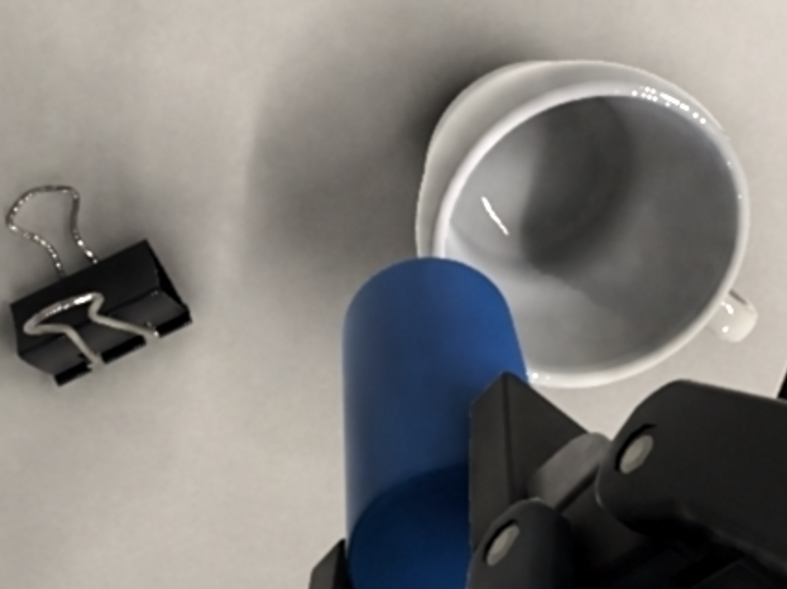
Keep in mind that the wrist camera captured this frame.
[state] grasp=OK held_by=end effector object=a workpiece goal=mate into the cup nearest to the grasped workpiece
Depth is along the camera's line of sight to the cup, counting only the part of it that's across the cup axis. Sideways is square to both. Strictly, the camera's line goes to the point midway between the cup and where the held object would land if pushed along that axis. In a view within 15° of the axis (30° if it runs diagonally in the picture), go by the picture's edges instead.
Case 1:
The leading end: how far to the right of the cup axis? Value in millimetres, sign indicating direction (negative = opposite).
-33

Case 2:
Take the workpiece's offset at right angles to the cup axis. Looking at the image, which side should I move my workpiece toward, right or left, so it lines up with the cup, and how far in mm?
Right, 33 mm

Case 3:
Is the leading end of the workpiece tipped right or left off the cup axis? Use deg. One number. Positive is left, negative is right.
-7

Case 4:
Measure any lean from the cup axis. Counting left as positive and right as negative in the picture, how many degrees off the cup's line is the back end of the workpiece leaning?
7°

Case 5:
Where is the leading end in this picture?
(426, 333)

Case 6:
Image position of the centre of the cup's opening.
(592, 243)

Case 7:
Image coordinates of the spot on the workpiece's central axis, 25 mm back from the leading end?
(438, 411)

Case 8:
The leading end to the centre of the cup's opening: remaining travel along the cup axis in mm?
18 mm

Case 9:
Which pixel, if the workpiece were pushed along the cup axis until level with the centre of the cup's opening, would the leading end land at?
(407, 288)

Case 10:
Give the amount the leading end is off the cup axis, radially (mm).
35
